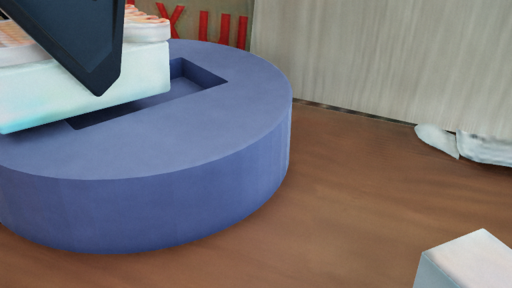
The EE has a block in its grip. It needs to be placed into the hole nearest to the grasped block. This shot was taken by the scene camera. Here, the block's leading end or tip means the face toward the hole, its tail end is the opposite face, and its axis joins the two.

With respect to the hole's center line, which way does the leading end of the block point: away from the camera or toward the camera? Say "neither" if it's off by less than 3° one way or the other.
neither
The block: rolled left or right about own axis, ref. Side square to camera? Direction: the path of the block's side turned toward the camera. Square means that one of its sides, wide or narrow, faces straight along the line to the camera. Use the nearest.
right
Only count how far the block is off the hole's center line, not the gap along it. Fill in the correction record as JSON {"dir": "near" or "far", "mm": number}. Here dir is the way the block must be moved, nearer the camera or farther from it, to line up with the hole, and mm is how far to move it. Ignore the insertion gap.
{"dir": "far", "mm": 6.5}
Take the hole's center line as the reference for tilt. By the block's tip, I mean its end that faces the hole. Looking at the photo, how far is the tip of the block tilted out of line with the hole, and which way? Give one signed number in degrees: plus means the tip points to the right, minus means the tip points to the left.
-2.8°
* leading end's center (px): (76, 95)
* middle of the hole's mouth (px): (136, 87)
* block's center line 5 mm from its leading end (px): (74, 83)
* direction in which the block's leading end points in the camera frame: [-0.06, 0.86, 0.50]
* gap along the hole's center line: 3.0 mm
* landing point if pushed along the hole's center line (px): (77, 101)
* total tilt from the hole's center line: 2.8°
